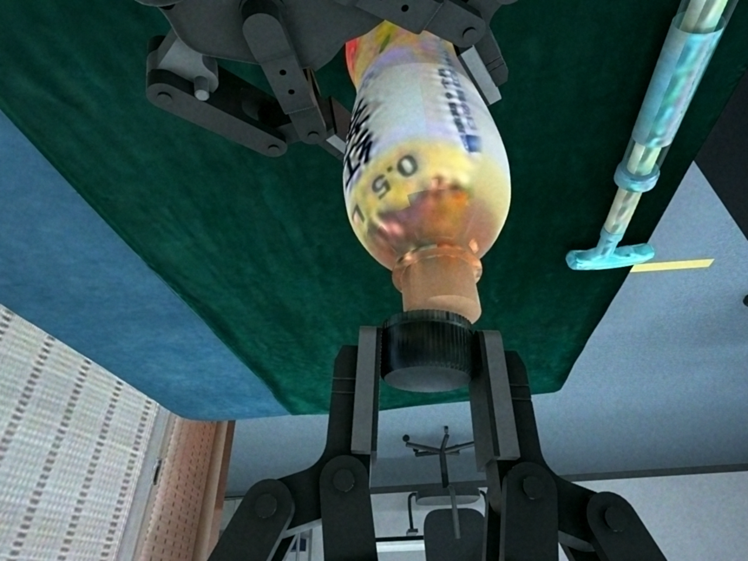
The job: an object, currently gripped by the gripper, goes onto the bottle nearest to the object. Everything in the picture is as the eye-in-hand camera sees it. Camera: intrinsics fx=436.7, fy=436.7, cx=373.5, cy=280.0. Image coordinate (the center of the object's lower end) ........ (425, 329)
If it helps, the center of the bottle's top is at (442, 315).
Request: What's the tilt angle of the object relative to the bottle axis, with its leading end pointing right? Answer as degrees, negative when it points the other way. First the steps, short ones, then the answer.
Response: Leading end at (425, 329)
10 mm back along its center line: (426, 358)
If it were straight, that would be at (429, 357)
The difference has a component of 2.5 px left
At about 3.2 px/mm, that's 2.5 / 3.2 = 0.8 mm
Its back end leans asin(0.8 / 10) = 5° that way, so its leading end points right
Answer: 5
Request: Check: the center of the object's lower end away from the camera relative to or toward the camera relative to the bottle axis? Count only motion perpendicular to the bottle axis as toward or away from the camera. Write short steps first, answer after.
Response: Leading end at (425, 329), bottle at (442, 315)
Gap along the axis ≈ 2.6 mm
Pushed straight on, it lands at (425, 322)
Its miss has a component of 4.4 px away from the camera
Scale that way ≈ 1.51 px/mm
Offset = 4.4 / 1.51 = 2.9 mm
Answer: away
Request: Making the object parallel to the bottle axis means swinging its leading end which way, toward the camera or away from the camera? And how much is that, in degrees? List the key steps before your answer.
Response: Leading end at (425, 329)
10 mm back along its center line: (426, 358)
If it were straight, that would be at (429, 357)
The difference has a component of 1.0 px away from the camera
At about 1.34 px/mm, that's 1.0 / 1.34 = 0.7 mm
Its back end leans asin(0.7 / 10) = 4° that way, so its leading end points toward the camera
Answer: away, 4°
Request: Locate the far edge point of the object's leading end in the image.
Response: (428, 345)
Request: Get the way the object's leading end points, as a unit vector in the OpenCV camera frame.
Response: [0.04, -0.87, 0.50]
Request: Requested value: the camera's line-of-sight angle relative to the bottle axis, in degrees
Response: 60°
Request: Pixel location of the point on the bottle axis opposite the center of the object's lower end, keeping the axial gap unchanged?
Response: (443, 322)
